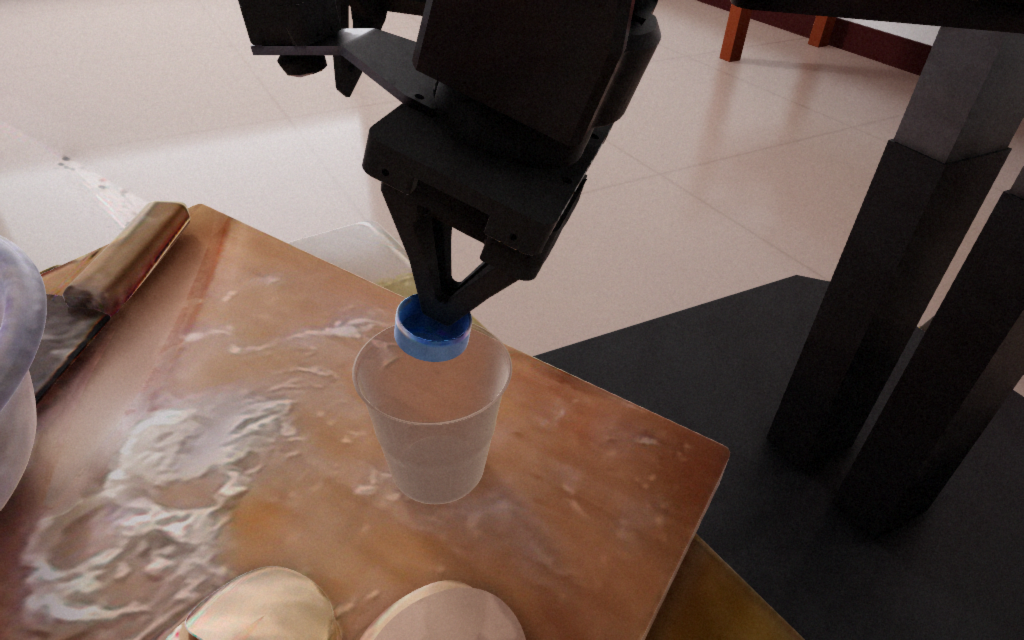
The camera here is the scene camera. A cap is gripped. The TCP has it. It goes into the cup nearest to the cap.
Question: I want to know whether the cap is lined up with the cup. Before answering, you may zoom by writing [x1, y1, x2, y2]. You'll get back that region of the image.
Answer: [290, 310, 550, 570]
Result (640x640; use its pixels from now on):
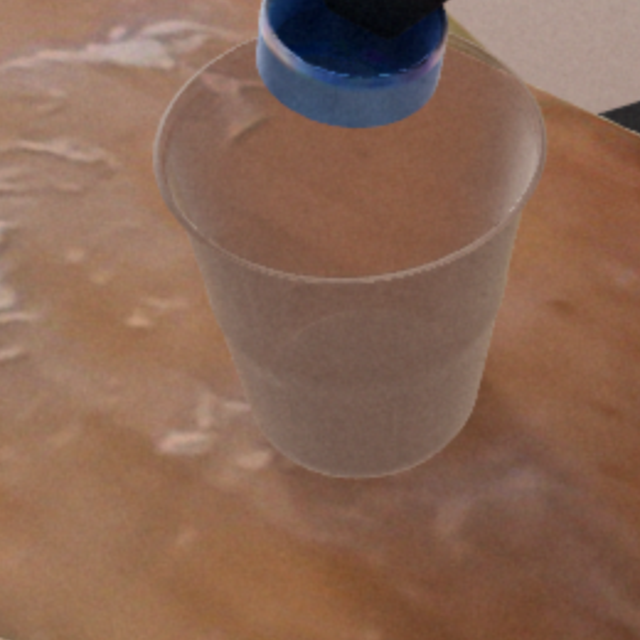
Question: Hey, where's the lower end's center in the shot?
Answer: (348, 65)
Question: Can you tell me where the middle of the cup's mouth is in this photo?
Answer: (352, 136)
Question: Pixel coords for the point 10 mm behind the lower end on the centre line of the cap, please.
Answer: (354, 25)
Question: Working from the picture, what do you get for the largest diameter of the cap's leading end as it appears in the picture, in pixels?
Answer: 183
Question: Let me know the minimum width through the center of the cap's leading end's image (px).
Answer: 124
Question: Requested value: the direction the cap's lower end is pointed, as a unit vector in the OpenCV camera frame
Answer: [-0.18, 0.74, 0.65]
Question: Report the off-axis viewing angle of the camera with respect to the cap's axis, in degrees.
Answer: 46.9
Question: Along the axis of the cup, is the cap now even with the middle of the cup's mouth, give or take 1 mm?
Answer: no
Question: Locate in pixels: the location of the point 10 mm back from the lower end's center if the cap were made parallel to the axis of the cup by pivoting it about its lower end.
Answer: (346, 23)
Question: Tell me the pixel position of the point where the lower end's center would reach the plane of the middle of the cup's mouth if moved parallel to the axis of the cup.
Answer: (352, 138)
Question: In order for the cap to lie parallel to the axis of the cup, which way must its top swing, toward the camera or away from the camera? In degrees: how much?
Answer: 3.9 degrees away
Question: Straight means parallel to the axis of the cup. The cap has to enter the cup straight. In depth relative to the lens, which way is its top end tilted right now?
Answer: Toward the lens
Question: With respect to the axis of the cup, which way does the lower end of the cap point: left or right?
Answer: left
